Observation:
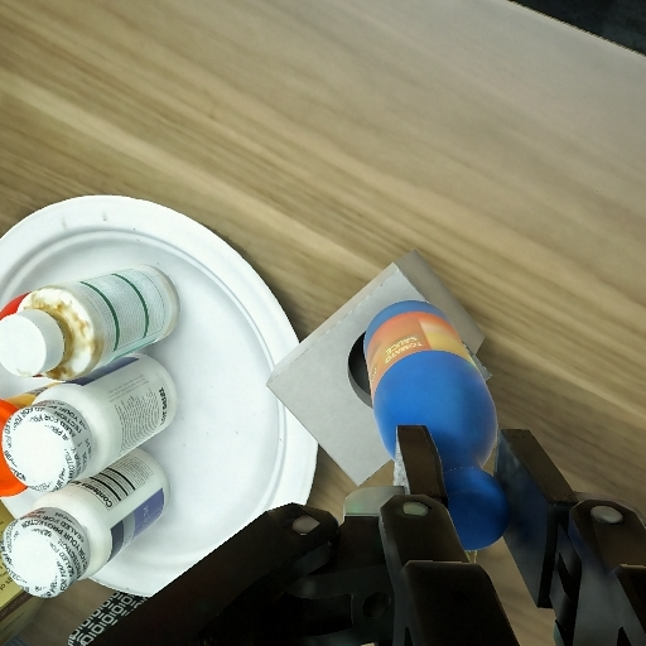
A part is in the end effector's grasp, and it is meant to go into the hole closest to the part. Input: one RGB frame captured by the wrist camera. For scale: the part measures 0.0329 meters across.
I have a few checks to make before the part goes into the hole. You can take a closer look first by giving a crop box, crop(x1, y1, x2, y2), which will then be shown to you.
crop(210, 190, 560, 540)
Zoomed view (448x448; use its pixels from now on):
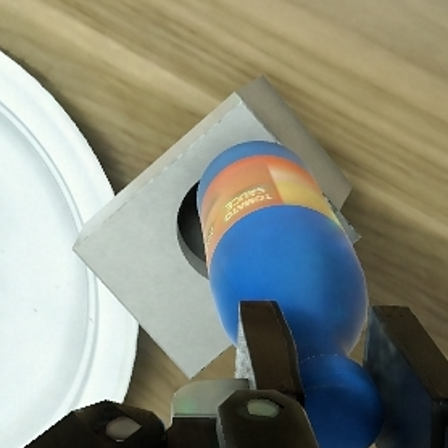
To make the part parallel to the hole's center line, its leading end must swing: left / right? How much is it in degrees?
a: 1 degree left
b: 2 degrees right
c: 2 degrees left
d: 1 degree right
b
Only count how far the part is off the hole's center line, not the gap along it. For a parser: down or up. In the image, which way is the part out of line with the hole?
up
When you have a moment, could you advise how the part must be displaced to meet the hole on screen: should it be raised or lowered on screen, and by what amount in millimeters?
Lowered, 9.5 mm
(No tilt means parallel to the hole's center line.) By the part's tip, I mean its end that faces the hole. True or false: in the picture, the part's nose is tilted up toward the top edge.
True
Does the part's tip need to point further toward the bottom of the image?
Yes
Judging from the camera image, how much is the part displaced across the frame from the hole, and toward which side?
4.8 mm toward the right
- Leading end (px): [256, 197]
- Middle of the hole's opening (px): [237, 227]
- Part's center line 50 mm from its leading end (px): [282, 272]
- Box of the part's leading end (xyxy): [196, 139, 316, 252]
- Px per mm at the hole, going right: 3.6
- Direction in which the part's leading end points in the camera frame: [-0.01, -0.31, 0.95]
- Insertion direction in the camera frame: [0.04, -0.14, 0.99]
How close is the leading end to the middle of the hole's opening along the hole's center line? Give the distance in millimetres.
Can't tell exactly from nearly end-on: probably 0 to 24 mm. A look from the side would settle it.
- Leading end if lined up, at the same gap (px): [238, 231]
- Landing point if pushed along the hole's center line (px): [255, 194]
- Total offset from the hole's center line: 10.7 mm
